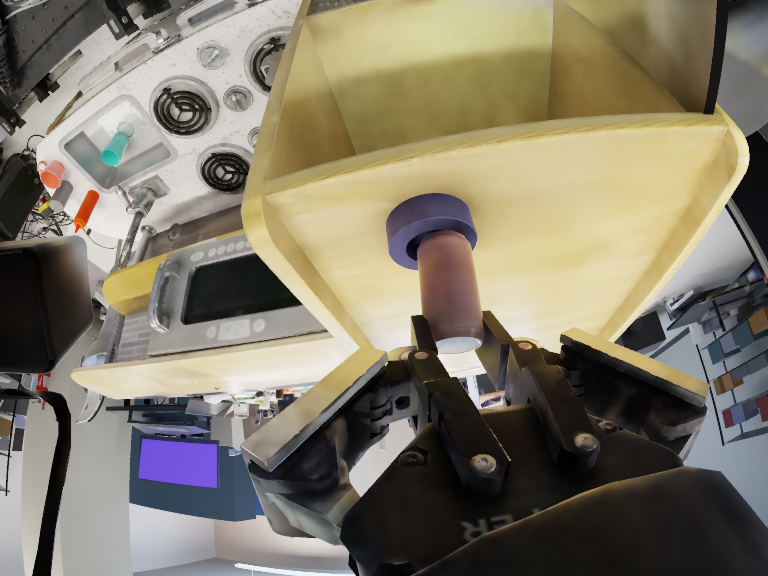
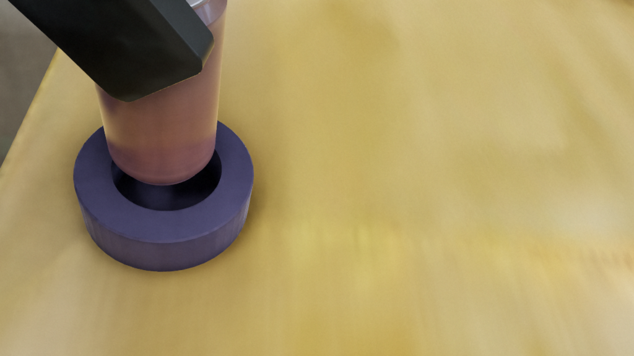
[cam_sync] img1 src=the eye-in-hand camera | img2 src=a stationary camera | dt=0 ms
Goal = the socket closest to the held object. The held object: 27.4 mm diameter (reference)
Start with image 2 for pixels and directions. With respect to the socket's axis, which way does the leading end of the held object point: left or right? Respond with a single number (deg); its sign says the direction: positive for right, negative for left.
0.5
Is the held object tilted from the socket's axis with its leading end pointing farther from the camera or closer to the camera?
farther
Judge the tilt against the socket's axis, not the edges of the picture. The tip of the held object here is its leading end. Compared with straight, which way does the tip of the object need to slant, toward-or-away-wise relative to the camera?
Toward the camera
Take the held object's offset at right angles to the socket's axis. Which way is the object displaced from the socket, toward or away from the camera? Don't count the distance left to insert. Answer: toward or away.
away
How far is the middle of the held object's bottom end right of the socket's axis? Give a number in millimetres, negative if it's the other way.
-1.0
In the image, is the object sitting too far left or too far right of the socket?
Left
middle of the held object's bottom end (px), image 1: (443, 244)
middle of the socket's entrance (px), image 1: (433, 247)
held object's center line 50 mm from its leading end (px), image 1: (454, 337)
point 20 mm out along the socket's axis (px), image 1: (440, 280)
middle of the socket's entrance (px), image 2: (168, 166)
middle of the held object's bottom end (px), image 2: (163, 149)
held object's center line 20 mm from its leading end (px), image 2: (160, 99)
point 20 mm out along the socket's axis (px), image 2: (166, 114)
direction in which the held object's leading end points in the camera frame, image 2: [-0.22, 0.55, 0.80]
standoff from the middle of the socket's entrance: 1.0 mm
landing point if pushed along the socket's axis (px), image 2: (163, 151)
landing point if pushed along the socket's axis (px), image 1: (442, 242)
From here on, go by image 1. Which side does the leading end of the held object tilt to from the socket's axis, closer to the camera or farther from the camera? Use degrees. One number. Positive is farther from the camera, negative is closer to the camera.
-0.1
